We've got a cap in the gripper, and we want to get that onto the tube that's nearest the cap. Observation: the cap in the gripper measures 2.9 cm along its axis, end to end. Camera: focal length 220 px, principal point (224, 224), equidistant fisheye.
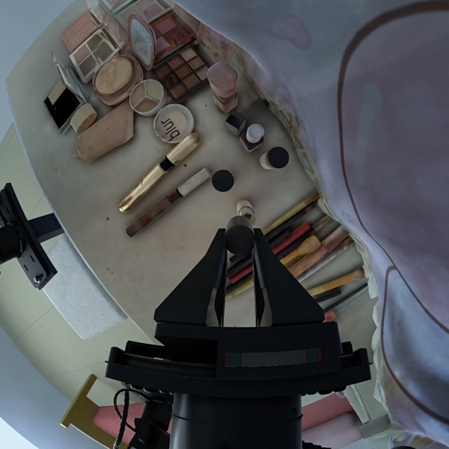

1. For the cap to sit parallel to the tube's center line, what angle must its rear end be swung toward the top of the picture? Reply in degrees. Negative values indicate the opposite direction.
0
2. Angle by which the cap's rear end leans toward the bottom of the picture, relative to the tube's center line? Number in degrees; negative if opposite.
0
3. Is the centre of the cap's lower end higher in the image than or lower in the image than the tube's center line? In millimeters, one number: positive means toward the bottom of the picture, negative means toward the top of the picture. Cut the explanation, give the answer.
-2.2
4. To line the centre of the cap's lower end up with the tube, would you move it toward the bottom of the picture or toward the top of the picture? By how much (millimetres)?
2.2 mm down
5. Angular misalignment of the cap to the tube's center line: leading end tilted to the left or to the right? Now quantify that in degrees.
1° right
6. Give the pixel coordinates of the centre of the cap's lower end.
(239, 228)
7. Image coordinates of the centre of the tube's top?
(247, 219)
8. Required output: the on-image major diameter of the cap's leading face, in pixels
26
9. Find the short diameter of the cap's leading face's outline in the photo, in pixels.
25
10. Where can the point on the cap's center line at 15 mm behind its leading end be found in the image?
(239, 234)
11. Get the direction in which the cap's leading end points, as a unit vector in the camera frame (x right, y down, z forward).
[0.07, -0.24, 0.97]
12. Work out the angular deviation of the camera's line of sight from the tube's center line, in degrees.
13
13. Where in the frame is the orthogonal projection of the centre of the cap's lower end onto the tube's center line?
(250, 231)
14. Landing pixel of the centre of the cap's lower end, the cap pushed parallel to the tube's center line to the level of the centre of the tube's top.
(238, 217)
